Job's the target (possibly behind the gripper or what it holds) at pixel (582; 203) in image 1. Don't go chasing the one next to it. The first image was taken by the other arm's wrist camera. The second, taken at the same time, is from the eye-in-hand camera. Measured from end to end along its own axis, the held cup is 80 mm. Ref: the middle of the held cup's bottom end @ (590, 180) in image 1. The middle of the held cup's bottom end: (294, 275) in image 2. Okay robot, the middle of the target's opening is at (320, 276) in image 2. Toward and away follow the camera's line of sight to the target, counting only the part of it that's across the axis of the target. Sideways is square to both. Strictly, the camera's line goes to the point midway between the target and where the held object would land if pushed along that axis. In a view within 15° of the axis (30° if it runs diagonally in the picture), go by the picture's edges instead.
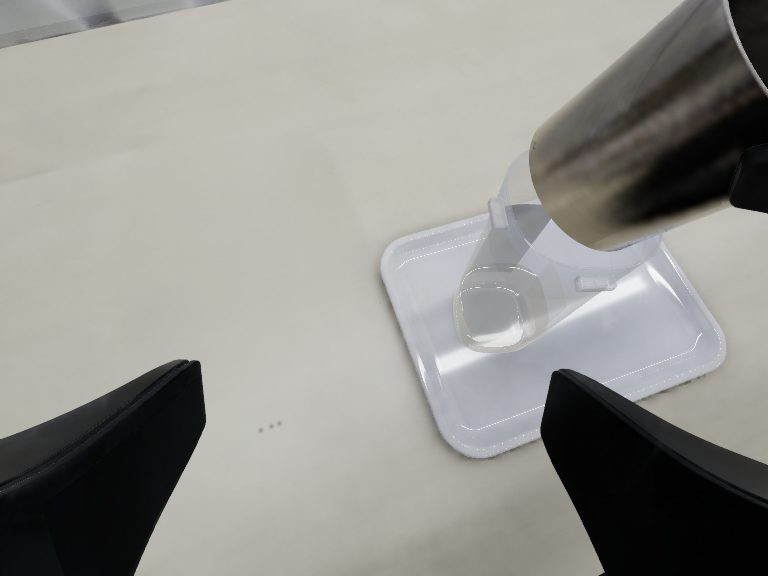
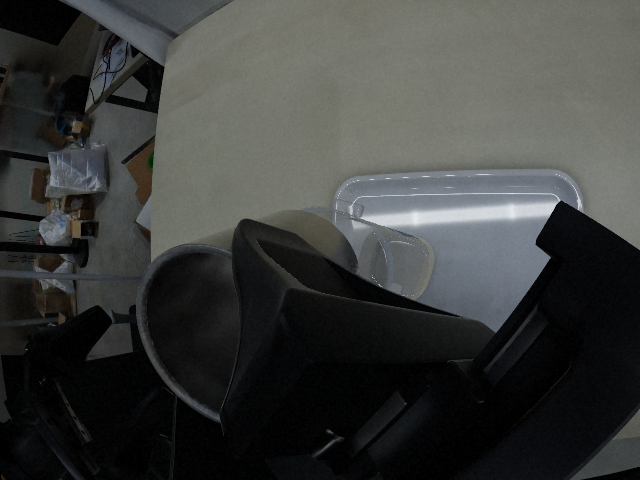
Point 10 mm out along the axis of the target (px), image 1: (592, 191)
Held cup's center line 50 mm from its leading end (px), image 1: (702, 113)
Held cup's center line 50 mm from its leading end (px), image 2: (252, 313)
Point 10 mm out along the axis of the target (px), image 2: (310, 277)
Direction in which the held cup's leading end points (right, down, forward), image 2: [0.27, -0.21, 0.94]
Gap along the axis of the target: 19 mm
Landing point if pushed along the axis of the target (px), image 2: (313, 273)
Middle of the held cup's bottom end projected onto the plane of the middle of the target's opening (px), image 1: (572, 203)

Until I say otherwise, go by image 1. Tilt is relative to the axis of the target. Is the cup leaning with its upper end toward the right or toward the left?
Its upper end is leaning toward the right.

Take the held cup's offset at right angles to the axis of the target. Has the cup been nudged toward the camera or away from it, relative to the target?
Toward it

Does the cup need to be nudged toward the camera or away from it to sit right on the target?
Away from it
